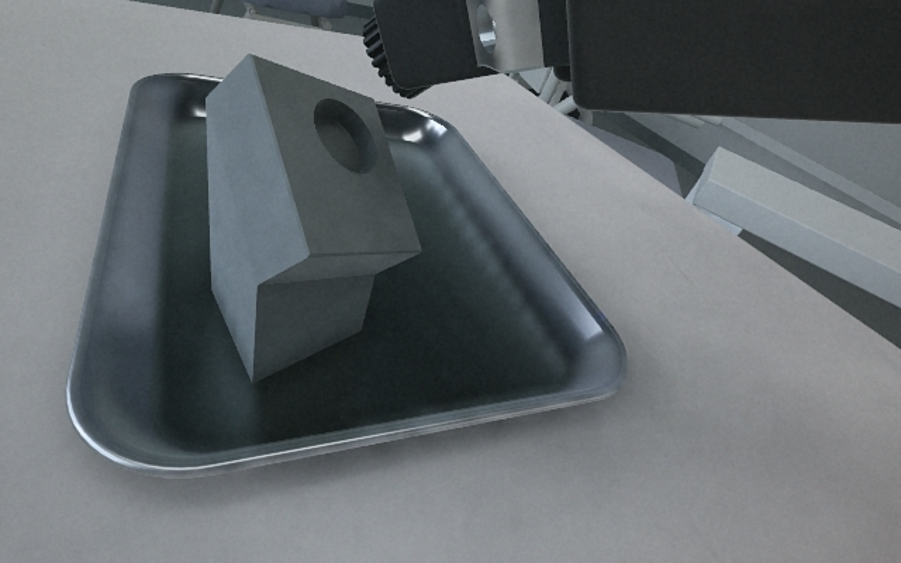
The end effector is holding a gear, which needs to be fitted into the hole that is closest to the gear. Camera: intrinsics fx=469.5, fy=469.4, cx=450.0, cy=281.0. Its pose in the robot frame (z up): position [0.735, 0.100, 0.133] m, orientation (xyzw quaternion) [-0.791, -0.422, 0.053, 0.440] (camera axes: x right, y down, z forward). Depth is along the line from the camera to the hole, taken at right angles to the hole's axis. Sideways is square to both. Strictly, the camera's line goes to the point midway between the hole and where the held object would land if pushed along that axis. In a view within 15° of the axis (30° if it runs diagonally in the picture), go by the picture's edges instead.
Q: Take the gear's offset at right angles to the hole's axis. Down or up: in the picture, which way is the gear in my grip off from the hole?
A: up
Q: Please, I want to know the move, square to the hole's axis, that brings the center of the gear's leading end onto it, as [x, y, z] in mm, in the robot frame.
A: [8.6, -0.8, -5.7]
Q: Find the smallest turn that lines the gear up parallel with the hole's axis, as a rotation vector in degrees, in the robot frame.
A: [2, -1, -1]
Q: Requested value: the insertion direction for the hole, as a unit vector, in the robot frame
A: [-0.55, -0.29, -0.78]
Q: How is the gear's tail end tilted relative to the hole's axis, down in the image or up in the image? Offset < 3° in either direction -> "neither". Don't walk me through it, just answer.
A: neither
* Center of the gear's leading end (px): x=390, y=62
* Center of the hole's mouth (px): x=347, y=136
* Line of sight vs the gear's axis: 65°
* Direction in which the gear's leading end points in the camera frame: [-0.81, 0.31, 0.50]
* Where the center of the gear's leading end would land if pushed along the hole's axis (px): x=337, y=104
